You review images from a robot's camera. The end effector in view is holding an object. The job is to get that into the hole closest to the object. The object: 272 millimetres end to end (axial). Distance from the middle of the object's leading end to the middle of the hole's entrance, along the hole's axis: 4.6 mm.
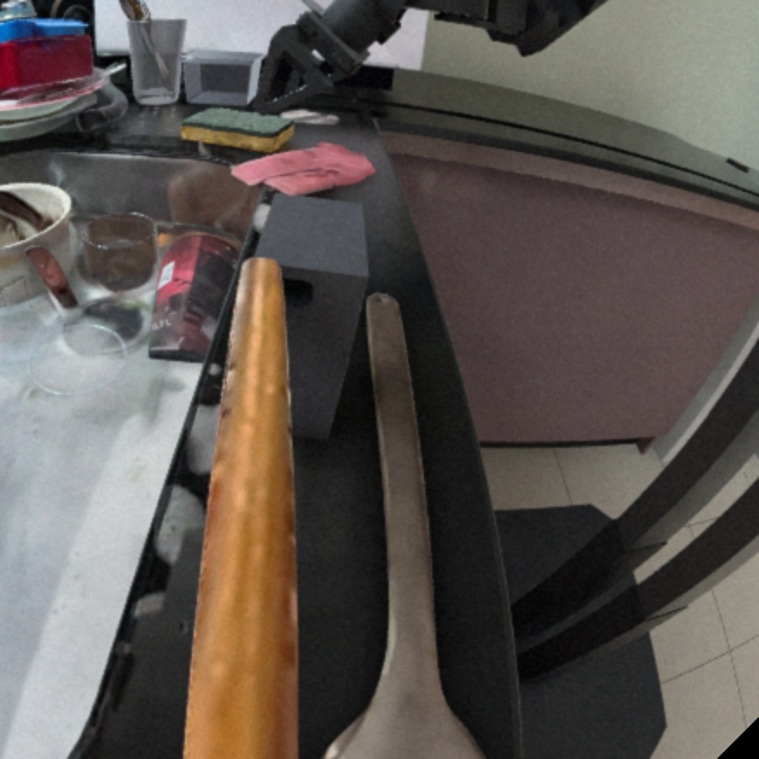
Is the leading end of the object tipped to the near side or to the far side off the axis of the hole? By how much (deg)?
Near side, 4°
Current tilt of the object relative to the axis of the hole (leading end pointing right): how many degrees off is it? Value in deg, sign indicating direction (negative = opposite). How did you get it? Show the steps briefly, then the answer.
Leading end at (261, 268)
50 mm back along its center line: (255, 417)
If it were straight, that would be at (222, 401)
The difference has a component of 36.1 px right
At about 5.03 px/mm, that's 36.1 / 5.03 = 7.2 mm
Its tail end leans asin(7.2 / 50) = 8° that way, so its leading end points left
So: -8
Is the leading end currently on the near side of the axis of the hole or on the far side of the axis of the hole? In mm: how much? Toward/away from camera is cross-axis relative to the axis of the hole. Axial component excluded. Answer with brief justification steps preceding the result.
Leading end at (261, 268), hole at (289, 293)
Gap along the axis ≈ 4.6 mm
Pushed straight in, it lands at (263, 260)
Its miss has a component of 25.6 px to the near side
Scale that way ≈ 2.84 px/mm
Offset = 25.6 / 2.84 = 9.0 mm
So: Near side, 9.0 mm
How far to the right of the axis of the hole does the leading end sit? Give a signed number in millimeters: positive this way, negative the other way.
-9.7
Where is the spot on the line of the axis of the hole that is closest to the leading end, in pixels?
(288, 301)
